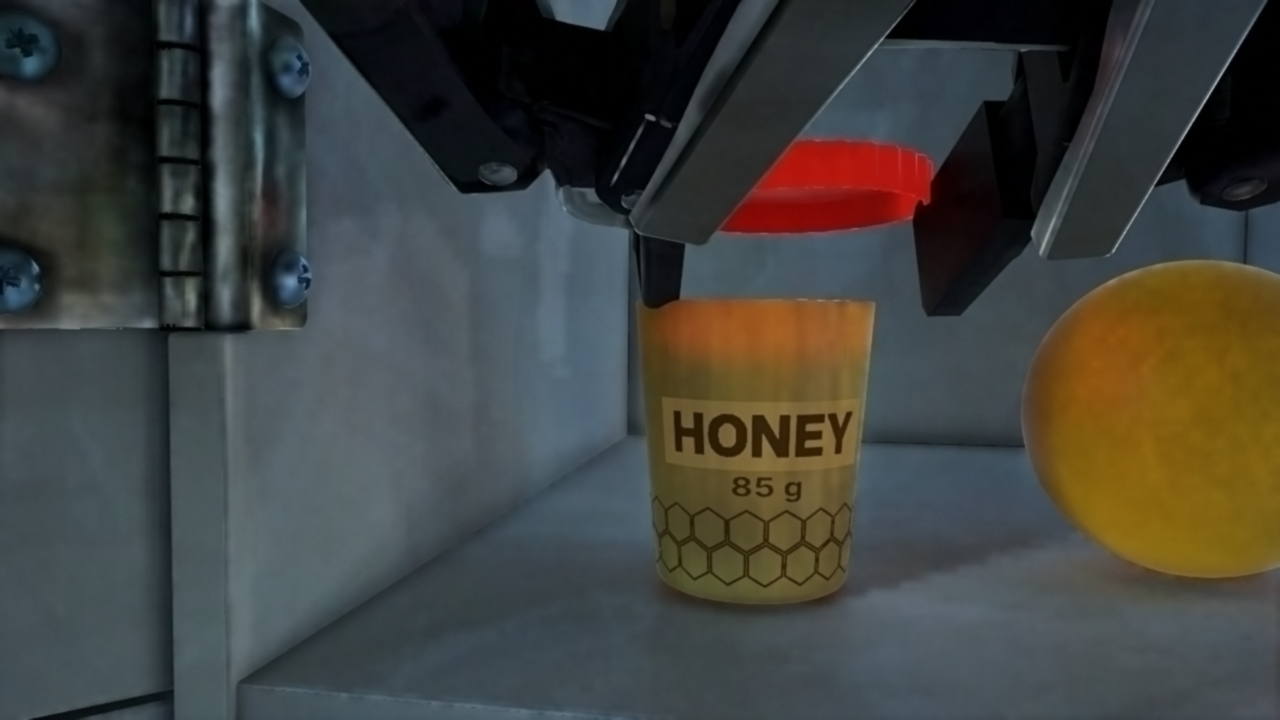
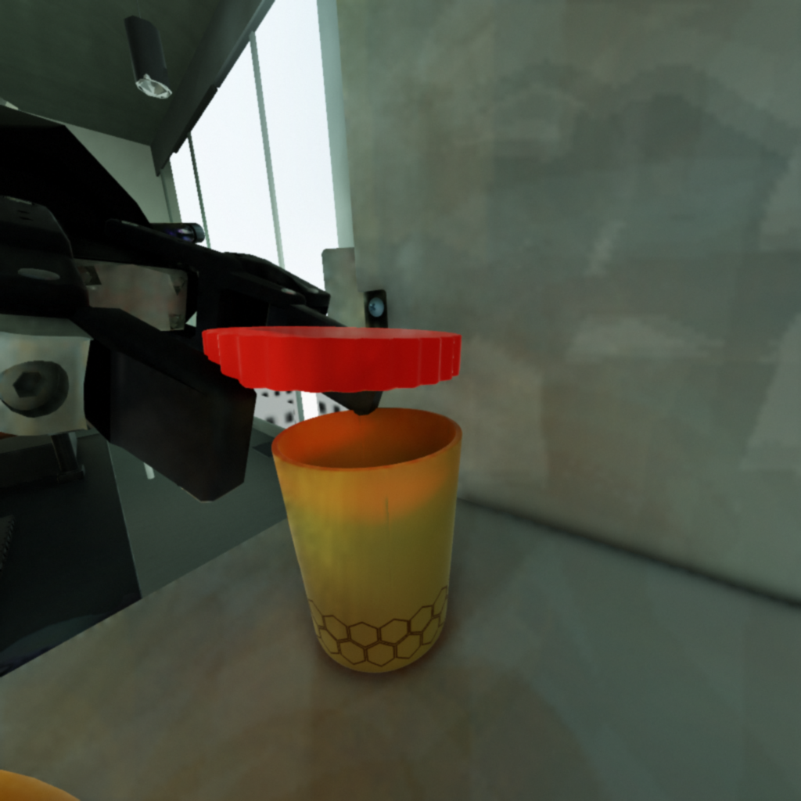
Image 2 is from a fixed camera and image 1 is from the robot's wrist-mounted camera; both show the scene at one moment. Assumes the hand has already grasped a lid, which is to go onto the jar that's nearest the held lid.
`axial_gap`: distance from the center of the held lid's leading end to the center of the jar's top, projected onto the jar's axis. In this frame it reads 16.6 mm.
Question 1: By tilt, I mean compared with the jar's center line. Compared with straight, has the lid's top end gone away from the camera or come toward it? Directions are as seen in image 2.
Toward

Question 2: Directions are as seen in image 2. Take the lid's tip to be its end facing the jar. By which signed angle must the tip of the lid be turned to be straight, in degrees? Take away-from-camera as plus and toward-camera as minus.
-2°

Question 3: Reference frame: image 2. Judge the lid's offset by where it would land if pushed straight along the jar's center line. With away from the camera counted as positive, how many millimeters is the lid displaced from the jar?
-5.4 mm

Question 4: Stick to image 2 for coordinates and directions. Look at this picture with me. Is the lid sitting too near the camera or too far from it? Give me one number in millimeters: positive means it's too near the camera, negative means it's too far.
+5.4 mm

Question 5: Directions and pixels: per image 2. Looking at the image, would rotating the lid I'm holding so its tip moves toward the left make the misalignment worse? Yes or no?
Yes
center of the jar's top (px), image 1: [753, 301]
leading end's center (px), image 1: [794, 213]
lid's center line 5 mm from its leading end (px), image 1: [794, 187]
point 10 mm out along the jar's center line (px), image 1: [754, 248]
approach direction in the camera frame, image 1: [-0.01, 1.00, 0.05]
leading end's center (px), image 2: [341, 367]
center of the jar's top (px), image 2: [369, 430]
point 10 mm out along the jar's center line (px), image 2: [366, 390]
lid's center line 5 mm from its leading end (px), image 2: [341, 343]
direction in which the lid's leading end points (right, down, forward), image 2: [-0.02, 0.97, 0.25]
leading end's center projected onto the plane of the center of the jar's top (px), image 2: [348, 439]
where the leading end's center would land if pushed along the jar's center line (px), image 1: [793, 301]

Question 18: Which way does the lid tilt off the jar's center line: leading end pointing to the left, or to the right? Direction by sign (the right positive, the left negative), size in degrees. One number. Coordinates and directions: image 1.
1
